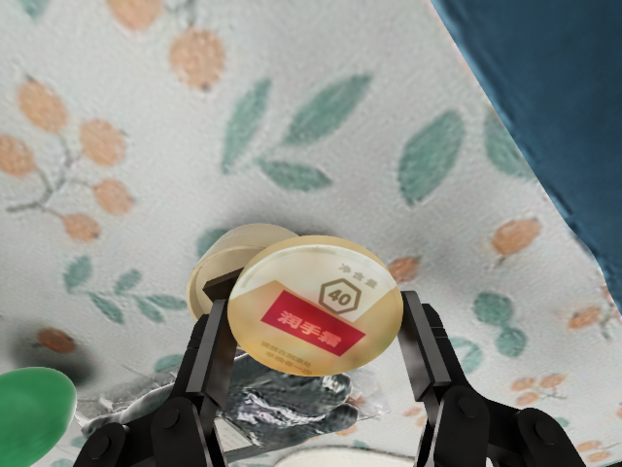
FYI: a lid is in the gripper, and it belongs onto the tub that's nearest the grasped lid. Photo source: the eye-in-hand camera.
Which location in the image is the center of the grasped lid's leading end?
(315, 305)
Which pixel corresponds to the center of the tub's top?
(255, 305)
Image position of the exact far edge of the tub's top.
(252, 352)
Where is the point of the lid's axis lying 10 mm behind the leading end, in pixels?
(315, 322)
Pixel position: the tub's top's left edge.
(184, 298)
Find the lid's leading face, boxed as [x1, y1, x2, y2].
[234, 235, 395, 358]
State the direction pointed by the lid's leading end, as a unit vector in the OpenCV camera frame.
[0.00, -0.46, 0.89]
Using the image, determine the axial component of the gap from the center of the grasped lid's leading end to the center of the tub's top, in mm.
6.9 mm
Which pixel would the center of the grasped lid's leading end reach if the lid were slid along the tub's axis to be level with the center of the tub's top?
(314, 295)
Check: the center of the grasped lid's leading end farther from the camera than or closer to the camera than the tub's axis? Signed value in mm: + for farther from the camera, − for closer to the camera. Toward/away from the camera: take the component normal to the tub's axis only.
-9.8
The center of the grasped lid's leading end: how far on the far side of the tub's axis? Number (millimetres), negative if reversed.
-9.8
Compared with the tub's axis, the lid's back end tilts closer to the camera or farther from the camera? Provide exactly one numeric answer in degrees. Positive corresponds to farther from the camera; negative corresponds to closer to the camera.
+1
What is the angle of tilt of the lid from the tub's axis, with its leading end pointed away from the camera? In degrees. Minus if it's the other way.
-1
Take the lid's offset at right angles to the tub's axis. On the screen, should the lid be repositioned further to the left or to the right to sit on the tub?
It should be repositioned further to the left.
